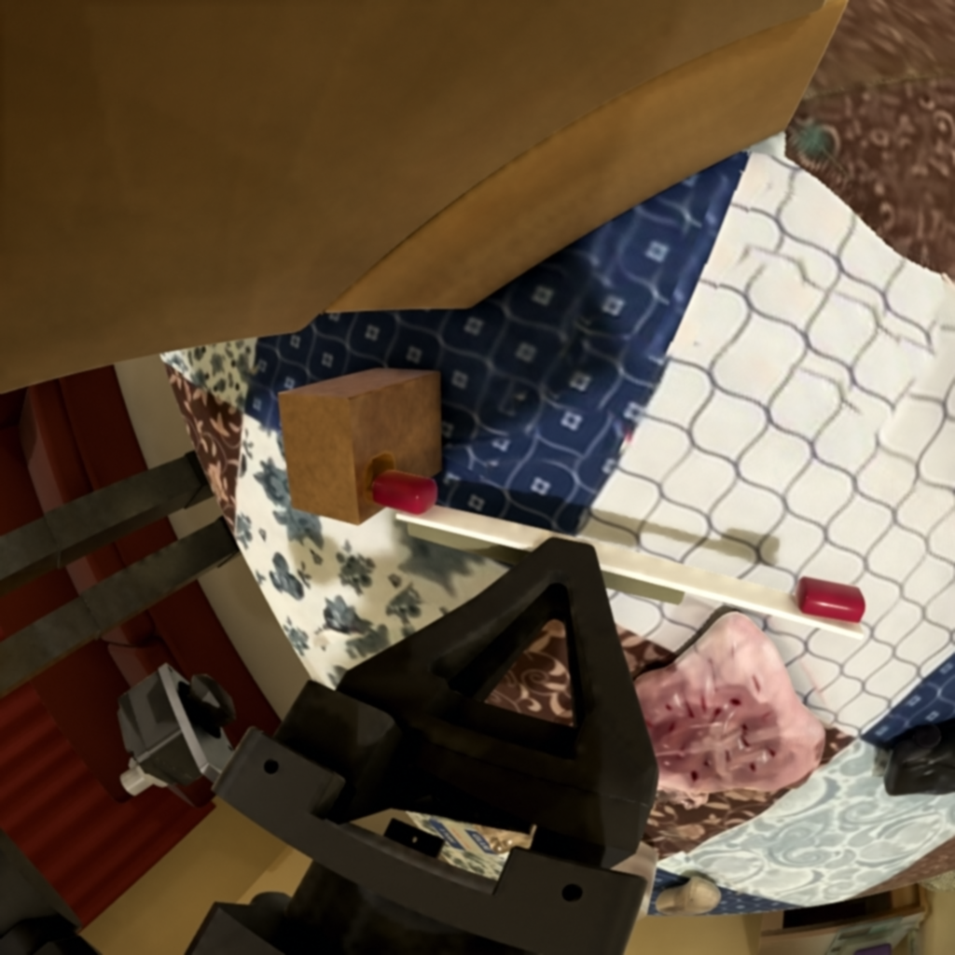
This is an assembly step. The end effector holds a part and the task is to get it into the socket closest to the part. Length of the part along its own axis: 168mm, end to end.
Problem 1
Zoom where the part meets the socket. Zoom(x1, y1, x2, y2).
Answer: zoom(300, 360, 530, 590)
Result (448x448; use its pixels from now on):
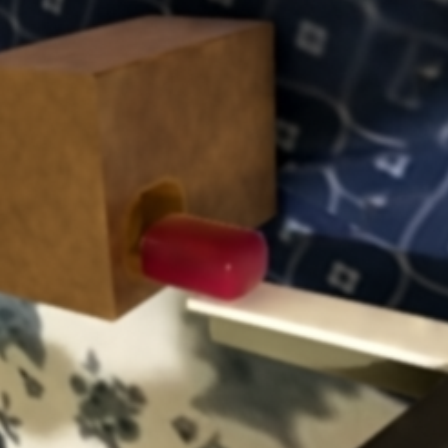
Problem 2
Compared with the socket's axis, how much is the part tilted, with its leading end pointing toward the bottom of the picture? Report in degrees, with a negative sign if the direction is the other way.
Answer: -3
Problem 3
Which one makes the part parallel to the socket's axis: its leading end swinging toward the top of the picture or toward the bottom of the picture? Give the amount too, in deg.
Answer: down, 3°
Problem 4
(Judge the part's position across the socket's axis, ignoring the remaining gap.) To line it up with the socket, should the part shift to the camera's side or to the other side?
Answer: the other side
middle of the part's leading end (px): [157, 244]
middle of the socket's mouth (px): [155, 229]
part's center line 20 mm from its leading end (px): [251, 269]
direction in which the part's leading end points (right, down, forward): [-0.91, -0.21, 0.36]
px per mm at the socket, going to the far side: 2.9
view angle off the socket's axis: 56°
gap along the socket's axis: 4.1 mm
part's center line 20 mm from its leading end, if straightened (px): [252, 263]
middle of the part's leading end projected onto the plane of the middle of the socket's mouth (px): [139, 241]
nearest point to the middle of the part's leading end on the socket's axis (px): [173, 232]
